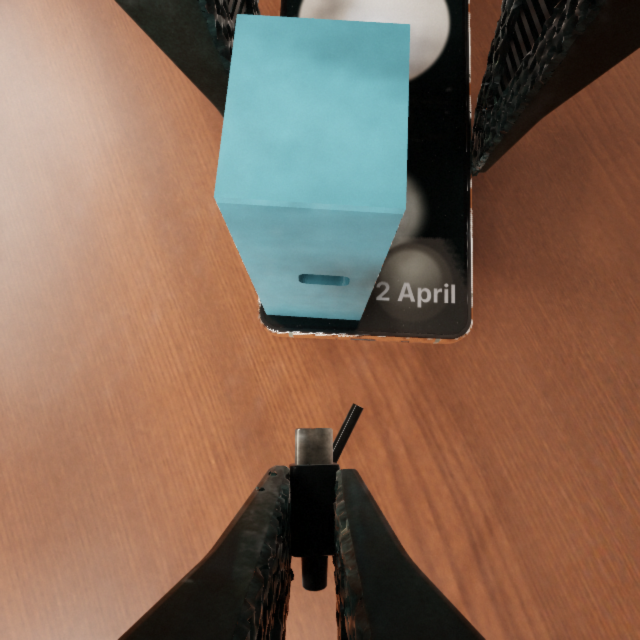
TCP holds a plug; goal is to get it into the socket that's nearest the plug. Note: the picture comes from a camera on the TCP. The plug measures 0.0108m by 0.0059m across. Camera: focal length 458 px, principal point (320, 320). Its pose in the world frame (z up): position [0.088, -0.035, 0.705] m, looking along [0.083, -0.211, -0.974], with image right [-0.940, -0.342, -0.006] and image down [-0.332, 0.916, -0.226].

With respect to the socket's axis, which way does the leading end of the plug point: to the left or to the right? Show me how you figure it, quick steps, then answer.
Leading end at (313, 428)
30 mm back along its center line: (314, 579)
If it were straight, that would be at (303, 579)
The difference has a component of 10.6 px to the right
At about 4.91 px/mm, that's 10.6 / 4.91 = 2.2 mm
Its back end leans asin(2.2 / 30) = 4° that way, so its leading end points to the left
Answer: left

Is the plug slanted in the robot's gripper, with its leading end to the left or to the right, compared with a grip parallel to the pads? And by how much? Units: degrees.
0 degrees

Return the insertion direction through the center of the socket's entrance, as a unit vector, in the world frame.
[0.28, -0.96, 0.00]

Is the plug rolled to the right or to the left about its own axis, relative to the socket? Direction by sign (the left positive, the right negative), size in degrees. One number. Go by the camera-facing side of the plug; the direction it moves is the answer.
-9

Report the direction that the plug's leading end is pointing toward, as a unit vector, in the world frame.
[0.35, -0.94, 0.02]

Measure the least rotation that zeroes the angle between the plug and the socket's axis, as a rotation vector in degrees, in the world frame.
[1, 0, -4]

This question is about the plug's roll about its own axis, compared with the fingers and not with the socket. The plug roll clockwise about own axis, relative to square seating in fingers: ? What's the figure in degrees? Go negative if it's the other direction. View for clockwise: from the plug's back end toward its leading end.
10

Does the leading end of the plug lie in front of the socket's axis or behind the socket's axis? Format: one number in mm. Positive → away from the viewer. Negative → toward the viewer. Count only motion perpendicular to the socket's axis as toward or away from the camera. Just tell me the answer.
-4.4

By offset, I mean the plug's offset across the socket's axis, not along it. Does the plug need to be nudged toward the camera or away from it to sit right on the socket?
Away from it

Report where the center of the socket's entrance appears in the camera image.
(323, 280)

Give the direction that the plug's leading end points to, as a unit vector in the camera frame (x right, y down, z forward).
[-0.01, -0.98, 0.21]

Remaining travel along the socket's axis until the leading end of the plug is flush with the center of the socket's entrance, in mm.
35.3 mm

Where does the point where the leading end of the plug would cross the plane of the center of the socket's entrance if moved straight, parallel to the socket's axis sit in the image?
(323, 274)
